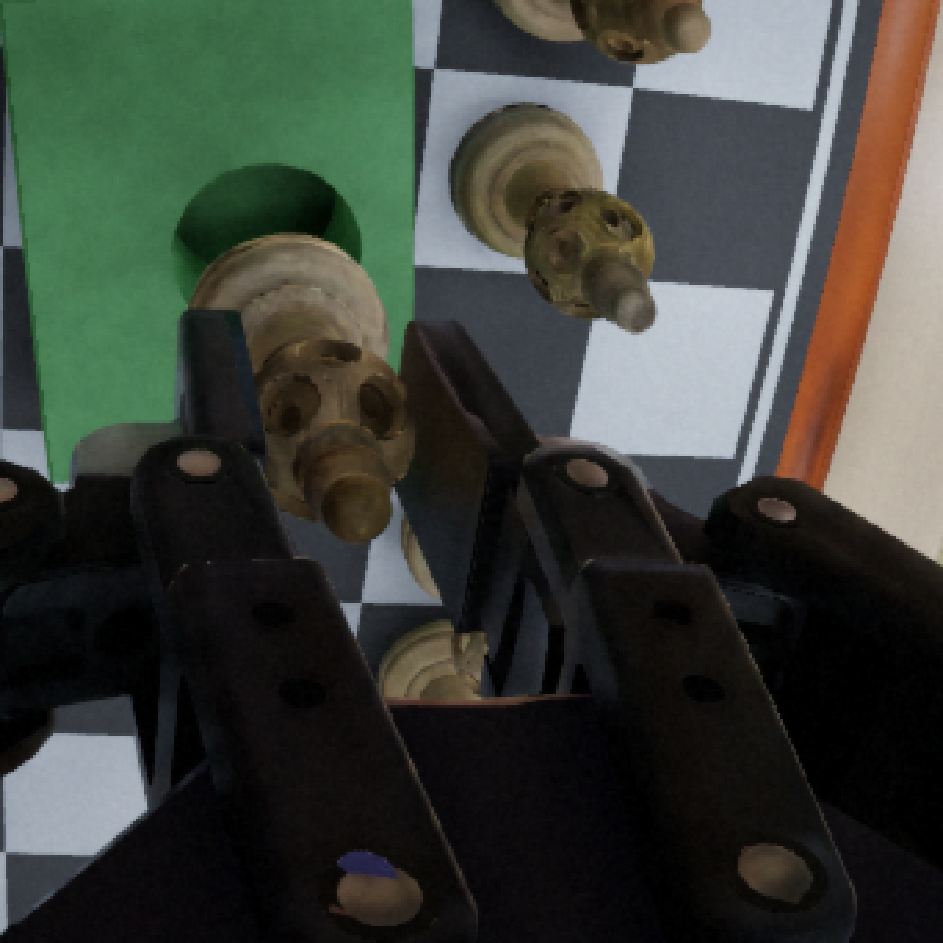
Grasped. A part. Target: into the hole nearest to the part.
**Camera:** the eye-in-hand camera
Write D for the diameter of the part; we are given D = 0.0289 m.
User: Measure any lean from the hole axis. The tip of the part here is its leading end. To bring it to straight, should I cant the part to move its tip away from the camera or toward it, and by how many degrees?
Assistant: Tip toward the camera, 6°

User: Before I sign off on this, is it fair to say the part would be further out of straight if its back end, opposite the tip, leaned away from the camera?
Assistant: No

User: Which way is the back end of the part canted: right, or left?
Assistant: It's canted right.

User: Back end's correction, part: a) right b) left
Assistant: b
